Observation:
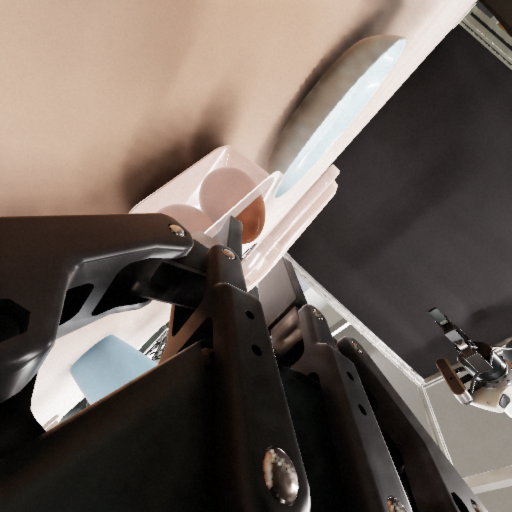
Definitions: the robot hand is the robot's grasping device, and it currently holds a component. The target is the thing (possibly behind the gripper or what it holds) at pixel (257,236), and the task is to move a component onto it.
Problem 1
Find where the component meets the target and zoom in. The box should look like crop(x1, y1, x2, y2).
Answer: crop(160, 100, 370, 310)
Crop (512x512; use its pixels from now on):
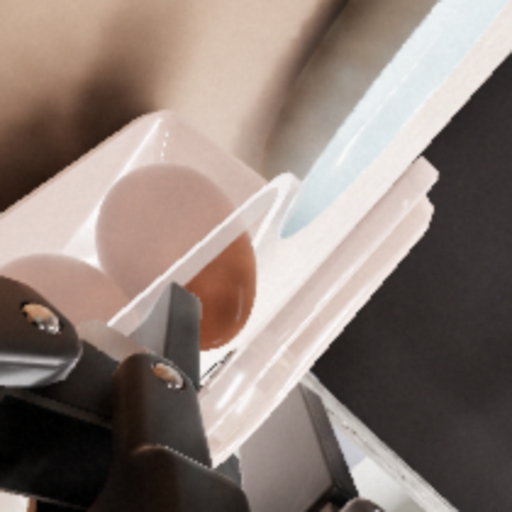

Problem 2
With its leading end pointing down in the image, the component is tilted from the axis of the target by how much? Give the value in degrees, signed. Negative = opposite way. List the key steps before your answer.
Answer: Leading end at (255, 346)
10 mm back along its center line: (282, 370)
If it were straight, that would be at (282, 371)
The difference has a component of 0.7 px up in the image
At about 3.67 px/mm, that's 0.7 / 3.67 = 0.2 mm
Its rear end leans asin(0.2 / 10) = 1° that way, so its leading end points down in the image
Answer: 1

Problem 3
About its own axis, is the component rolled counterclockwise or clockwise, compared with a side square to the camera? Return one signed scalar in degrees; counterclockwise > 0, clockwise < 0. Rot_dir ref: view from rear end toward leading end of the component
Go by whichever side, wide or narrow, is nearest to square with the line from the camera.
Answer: -31

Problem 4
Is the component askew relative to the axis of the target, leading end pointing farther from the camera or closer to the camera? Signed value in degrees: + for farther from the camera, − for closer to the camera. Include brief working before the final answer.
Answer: If it were straight, the component would be seen about 88° from end-on
It's seen about 88° from end-on
Its rear end leans 88 - 88 = 0°
Answer: 0

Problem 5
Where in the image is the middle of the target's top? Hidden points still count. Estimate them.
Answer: (237, 332)

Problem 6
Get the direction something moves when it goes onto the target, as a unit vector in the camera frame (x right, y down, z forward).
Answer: [-0.73, -0.68, 0.02]

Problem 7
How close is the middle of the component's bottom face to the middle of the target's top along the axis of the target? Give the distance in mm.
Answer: 5.9 mm

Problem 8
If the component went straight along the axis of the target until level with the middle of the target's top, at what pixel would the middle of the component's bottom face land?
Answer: (239, 331)

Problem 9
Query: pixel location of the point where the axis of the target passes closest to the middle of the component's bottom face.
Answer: (253, 347)
